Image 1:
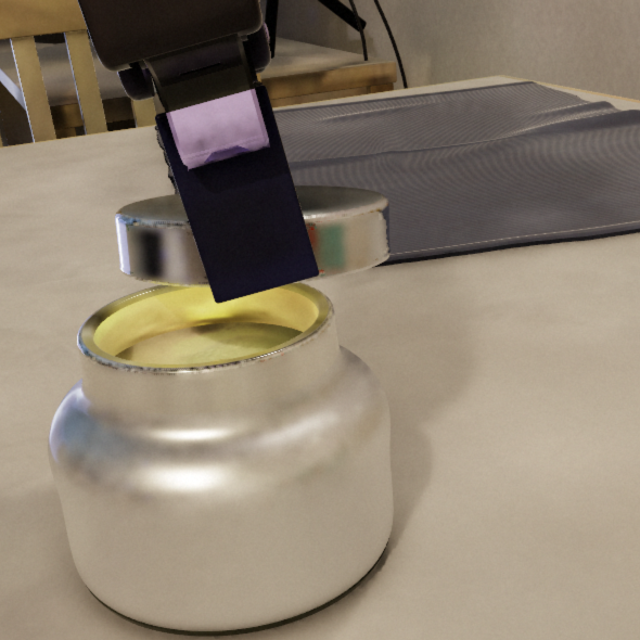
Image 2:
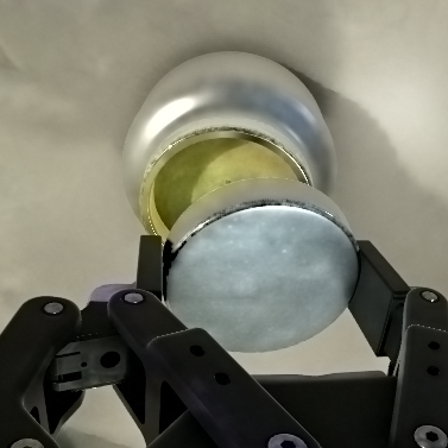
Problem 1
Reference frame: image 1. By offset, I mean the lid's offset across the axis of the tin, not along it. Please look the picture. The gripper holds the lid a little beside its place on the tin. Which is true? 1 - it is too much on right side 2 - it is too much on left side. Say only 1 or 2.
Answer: 1
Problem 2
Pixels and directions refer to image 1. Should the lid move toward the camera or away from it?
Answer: toward
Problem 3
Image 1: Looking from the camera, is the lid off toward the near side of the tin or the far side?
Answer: Far side
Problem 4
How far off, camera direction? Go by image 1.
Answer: 11.6 mm too far from the camera.
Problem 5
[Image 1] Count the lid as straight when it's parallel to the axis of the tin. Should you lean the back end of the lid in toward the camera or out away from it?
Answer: toward
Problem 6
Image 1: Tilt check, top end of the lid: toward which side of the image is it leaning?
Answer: Right
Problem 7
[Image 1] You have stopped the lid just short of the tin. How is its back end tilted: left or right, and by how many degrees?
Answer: Right, 2.5°
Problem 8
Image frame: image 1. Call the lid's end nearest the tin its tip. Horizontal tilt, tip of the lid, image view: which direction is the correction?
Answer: Right
